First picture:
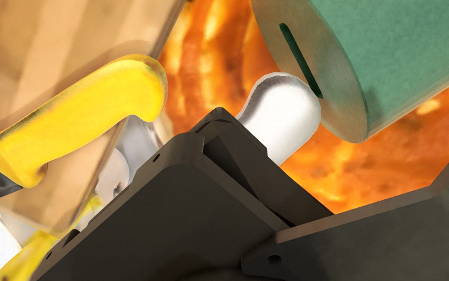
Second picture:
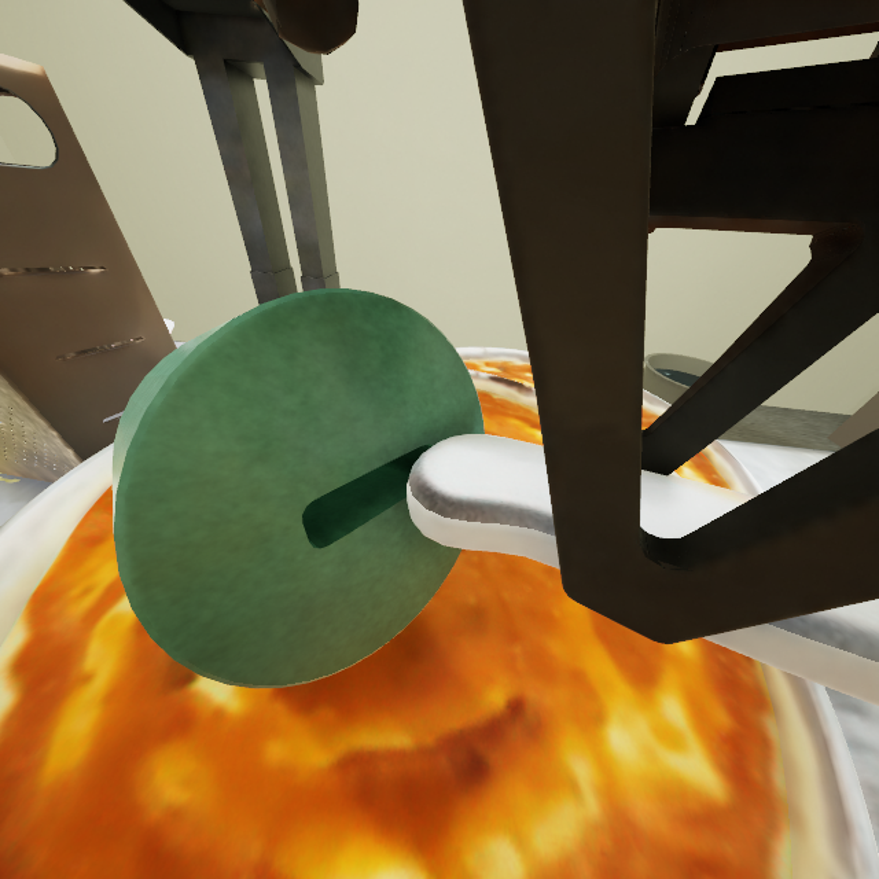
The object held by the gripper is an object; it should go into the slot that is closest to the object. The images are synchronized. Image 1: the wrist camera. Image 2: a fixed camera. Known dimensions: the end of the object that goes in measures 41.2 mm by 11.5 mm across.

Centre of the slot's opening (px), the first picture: [301, 62]
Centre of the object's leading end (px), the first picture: [311, 89]
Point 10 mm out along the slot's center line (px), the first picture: [284, 73]
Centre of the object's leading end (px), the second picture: [424, 462]
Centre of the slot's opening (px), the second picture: [383, 488]
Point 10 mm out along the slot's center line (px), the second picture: [408, 498]
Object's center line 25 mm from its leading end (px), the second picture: [509, 491]
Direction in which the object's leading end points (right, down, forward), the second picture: [-0.86, -0.25, 0.45]
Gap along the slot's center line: 3 mm
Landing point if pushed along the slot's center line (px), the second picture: [417, 460]
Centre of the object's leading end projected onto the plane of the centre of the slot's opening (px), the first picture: [315, 86]
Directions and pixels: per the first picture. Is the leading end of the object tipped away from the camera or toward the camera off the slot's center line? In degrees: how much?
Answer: Toward, 15 degrees
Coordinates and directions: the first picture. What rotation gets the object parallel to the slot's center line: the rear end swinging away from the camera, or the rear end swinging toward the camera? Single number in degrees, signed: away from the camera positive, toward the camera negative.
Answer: -15
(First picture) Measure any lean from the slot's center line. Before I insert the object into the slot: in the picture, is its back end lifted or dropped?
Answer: Dropped
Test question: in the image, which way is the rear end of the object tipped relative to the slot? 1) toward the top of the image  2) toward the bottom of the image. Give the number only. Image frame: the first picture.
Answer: 2
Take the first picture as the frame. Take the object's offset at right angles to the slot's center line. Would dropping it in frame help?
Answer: No
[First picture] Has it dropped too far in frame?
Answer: Yes
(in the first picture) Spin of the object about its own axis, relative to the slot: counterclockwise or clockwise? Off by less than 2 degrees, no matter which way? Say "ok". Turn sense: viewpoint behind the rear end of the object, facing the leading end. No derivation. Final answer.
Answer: ok
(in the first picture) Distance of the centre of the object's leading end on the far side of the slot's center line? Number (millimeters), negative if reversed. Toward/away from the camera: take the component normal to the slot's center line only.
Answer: 2
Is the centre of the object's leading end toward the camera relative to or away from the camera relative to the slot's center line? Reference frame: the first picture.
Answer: Away
